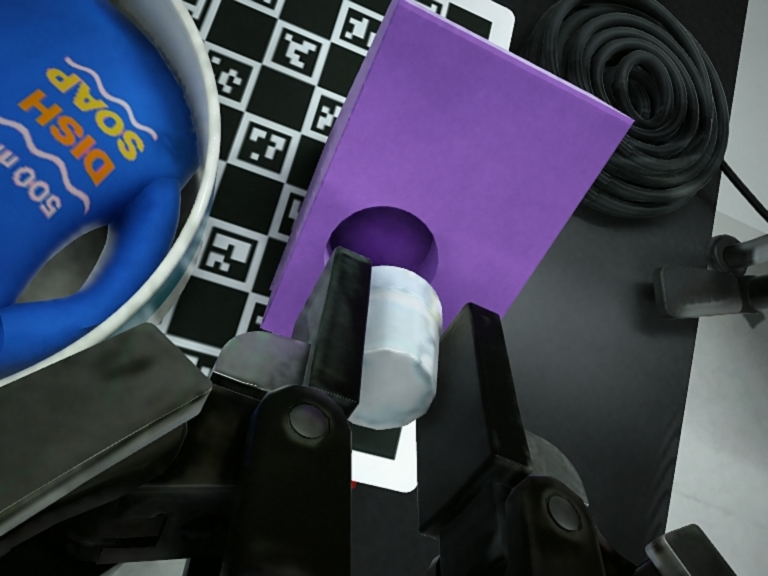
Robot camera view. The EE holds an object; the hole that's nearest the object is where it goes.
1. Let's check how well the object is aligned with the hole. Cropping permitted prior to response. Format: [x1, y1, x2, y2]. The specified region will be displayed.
[280, 170, 550, 440]
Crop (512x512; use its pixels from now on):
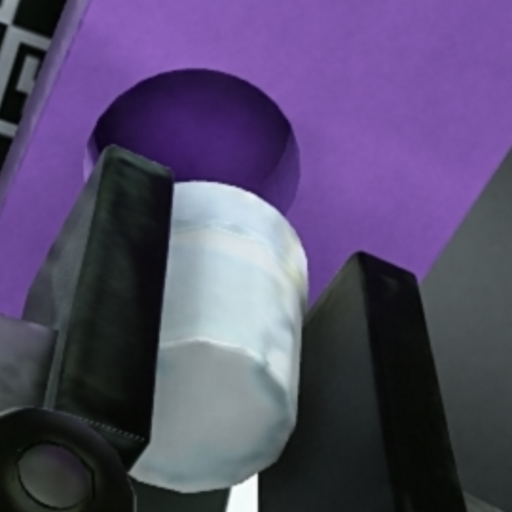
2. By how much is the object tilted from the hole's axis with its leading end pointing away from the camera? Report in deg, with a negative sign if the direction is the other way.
-1.2
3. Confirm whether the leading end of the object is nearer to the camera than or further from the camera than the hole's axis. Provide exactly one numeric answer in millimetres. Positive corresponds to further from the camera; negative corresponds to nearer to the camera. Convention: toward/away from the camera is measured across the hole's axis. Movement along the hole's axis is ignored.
3
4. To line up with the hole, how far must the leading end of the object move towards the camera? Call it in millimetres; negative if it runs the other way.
3
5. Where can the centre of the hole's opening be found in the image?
(192, 171)
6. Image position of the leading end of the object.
(195, 276)
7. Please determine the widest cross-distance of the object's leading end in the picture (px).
223
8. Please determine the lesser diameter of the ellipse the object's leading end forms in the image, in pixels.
187
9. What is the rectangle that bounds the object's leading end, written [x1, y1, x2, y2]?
[84, 177, 307, 365]
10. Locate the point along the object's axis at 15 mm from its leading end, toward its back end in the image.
(195, 360)
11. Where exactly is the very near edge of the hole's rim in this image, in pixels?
(190, 68)
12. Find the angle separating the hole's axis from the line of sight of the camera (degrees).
27.0
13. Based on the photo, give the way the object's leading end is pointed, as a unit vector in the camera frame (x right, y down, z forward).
[0.00, -0.51, 0.86]
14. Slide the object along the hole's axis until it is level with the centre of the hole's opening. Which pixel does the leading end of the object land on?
(194, 195)
